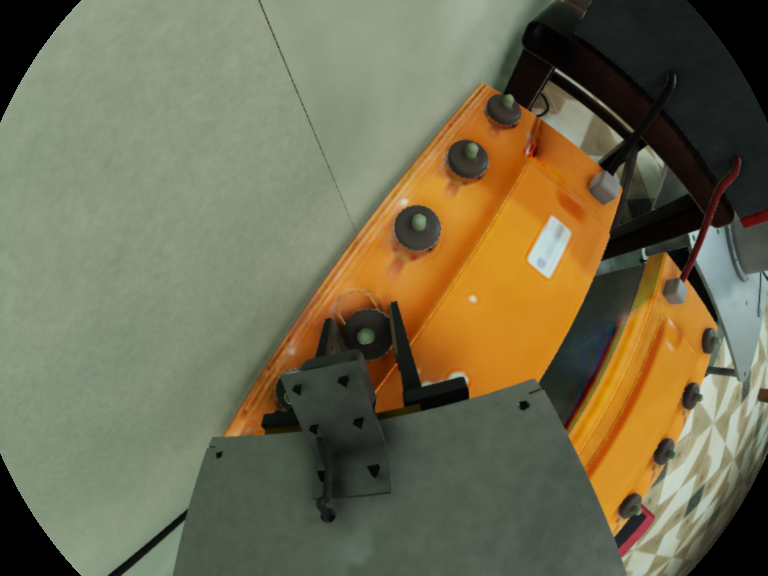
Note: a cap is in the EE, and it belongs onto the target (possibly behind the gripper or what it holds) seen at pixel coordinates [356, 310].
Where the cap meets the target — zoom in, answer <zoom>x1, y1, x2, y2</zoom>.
<zoom>280, 250, 440, 410</zoom>
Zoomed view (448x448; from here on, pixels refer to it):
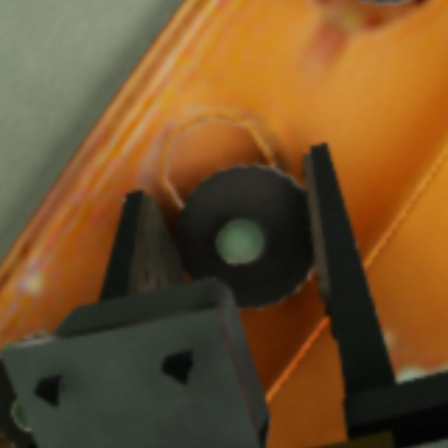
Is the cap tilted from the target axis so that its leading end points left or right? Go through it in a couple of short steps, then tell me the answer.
Leading end at [251, 235]
20 mm back along its center line: [238, 242]
If it were straight, that would be at [244, 240]
The difference has a component of 6.6 px left
At about 4.43 px/mm, that's 6.6 / 4.43 = 1.5 mm
Its back end leans asin(1.5 / 20) = 4° that way, so its leading end points right
=> right
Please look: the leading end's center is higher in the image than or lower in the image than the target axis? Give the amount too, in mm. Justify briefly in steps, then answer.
Leading end at [251, 235], target at [215, 170]
Gap along the axis ≈ 3.7 mm
Pushed straight on, it lands at [253, 234]
Its miss has a component of 64.1 px down in the image
Scale that way ≈ 3.93 px/mm
Offset = 64.1 / 3.93 = 16.3 mm
=> lower, 16.3 mm
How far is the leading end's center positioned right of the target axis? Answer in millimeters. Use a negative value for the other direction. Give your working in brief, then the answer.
Leading end at [251, 235], target at [215, 170]
Gap along the axis ≈ 3.7 mm
Pushed straight on, it lands at [253, 234]
Its miss has a component of 38.0 px right
Scale that way ≈ 3.91 px/mm
Offset = 38.0 / 3.91 = 9.7 mm
=> 9.7
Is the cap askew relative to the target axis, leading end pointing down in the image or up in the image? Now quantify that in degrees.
up, 2 degrees
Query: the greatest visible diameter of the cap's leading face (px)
144 px
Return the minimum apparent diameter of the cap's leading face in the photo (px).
140 px
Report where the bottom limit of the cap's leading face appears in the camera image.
[252, 305]
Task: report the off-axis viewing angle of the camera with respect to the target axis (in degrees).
7 degrees
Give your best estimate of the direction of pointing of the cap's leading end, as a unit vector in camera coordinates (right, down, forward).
[0.10, 0.07, 0.99]
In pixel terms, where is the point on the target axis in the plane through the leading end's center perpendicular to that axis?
[213, 169]
